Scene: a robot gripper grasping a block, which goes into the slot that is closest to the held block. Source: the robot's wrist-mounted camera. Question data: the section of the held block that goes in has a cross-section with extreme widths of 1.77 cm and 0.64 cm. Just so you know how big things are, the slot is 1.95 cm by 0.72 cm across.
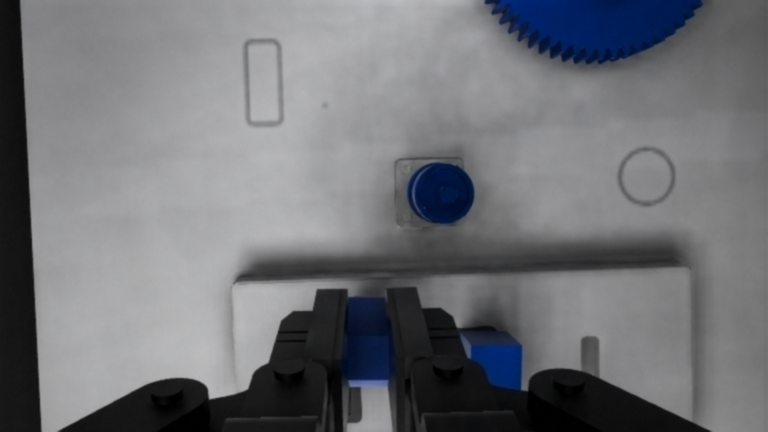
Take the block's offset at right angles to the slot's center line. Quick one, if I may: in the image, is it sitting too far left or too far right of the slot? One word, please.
right
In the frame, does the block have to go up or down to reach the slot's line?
It has to go down in the frame.
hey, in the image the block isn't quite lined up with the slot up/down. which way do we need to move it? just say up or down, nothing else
down
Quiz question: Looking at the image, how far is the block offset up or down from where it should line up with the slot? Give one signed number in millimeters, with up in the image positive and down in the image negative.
+12 mm
